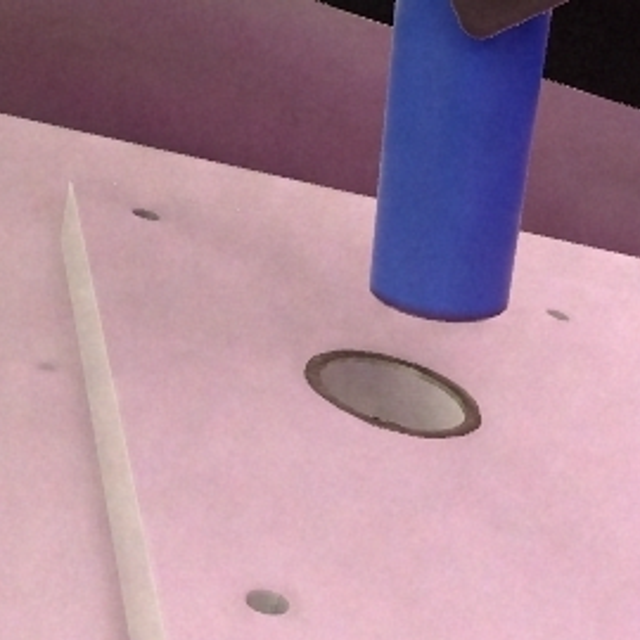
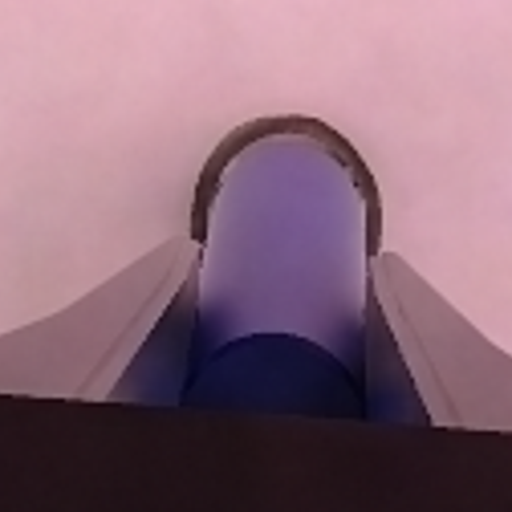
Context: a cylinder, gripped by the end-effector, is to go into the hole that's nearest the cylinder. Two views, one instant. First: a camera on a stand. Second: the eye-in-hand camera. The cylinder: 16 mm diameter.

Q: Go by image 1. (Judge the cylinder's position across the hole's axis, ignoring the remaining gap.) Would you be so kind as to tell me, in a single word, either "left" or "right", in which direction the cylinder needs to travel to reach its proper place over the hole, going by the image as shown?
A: left
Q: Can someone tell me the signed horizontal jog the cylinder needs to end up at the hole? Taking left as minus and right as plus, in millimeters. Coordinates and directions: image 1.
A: -1.6 mm
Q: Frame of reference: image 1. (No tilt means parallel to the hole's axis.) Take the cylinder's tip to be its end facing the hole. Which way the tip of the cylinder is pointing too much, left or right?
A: It points too much to the right.
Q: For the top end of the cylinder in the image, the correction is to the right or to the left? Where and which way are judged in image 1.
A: right
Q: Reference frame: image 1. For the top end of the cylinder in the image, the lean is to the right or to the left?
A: left
